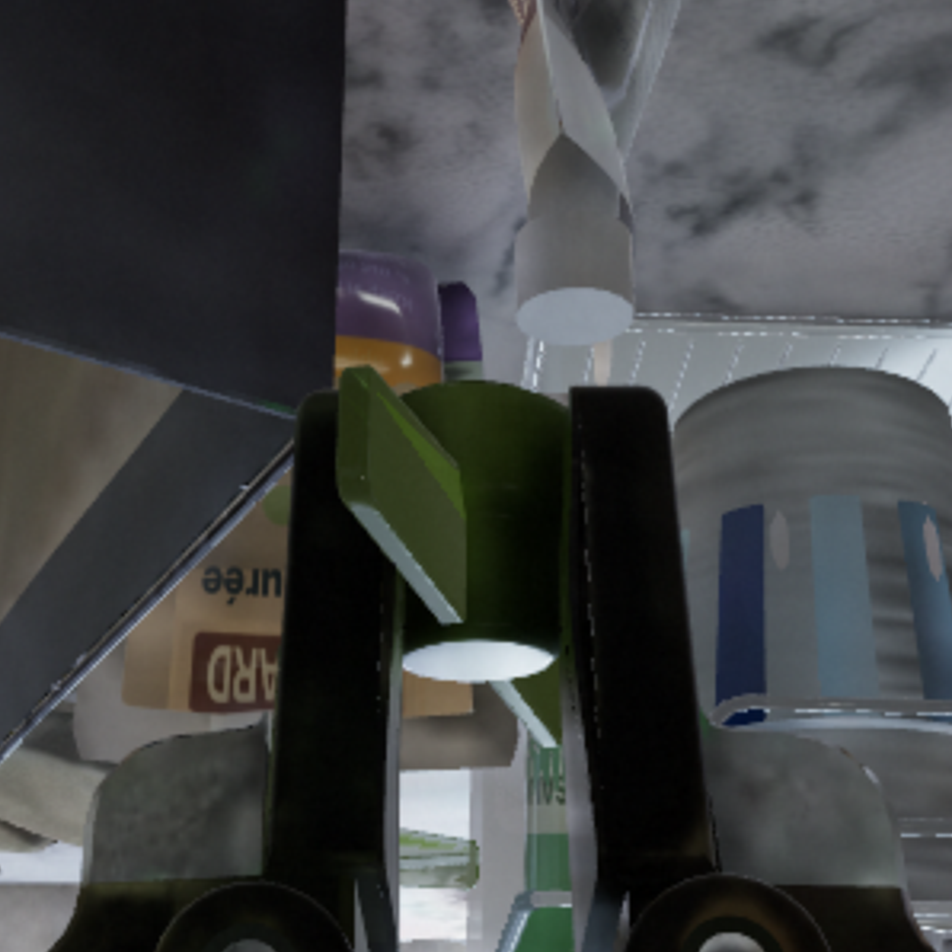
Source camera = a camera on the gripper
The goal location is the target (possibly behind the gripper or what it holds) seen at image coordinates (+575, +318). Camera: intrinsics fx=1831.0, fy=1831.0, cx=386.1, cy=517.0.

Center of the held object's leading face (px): [469, 413]
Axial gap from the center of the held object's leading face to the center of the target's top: 10.7 mm
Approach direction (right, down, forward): [0.03, -0.92, 0.39]
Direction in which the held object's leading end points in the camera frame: [0.01, -0.93, 0.36]
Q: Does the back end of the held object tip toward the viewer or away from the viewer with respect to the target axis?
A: Away
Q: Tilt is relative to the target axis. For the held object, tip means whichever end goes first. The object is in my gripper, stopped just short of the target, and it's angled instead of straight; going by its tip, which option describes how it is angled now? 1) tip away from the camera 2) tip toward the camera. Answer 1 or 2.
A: 2
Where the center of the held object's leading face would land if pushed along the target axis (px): [470, 295]
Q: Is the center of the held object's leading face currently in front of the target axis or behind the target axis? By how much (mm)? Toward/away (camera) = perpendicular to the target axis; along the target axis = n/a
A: 3.9 mm in front
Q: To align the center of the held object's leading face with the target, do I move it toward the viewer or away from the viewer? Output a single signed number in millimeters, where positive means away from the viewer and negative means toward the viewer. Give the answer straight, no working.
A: 3.9
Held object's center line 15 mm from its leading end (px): [471, 593]
